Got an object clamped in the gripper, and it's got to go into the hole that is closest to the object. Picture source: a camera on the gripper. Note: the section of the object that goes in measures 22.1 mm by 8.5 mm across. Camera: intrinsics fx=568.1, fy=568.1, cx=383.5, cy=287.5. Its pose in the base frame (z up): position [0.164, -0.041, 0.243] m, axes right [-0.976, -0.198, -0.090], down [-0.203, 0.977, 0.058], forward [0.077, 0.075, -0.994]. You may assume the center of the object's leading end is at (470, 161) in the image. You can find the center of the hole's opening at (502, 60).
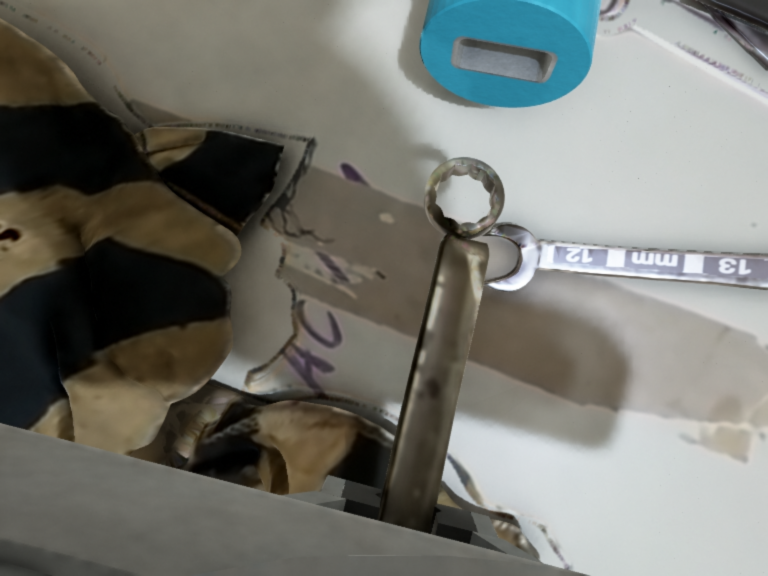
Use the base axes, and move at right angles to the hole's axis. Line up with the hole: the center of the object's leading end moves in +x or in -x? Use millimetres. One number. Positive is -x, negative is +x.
+3
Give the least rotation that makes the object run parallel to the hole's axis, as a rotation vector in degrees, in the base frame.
[4, 0, 0]
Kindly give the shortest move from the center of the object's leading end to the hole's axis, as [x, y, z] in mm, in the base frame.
[-3.3, 0.5, -1.8]
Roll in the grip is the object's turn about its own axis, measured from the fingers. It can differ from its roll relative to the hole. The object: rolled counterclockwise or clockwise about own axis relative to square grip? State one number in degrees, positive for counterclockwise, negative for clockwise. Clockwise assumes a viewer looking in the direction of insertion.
+0.6
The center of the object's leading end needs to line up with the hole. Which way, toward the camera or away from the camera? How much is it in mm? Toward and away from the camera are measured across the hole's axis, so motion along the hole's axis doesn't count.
away, 2 mm
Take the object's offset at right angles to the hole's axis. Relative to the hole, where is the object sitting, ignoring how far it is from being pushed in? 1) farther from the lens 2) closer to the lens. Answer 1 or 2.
2
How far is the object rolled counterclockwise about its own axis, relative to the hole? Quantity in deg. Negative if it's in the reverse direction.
-1.6
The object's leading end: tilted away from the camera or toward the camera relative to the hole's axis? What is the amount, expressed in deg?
toward, 4.4°
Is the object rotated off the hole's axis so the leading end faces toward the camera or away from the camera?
toward
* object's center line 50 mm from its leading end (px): (434, 334)
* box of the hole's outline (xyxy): [454, 37, 554, 82]
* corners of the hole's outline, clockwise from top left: (459, 37), (554, 54), (542, 82), (454, 66)
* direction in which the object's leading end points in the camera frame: [0.22, -0.97, 0.14]
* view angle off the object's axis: 67.9°
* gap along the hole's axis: 35 mm
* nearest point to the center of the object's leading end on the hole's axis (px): (481, 166)
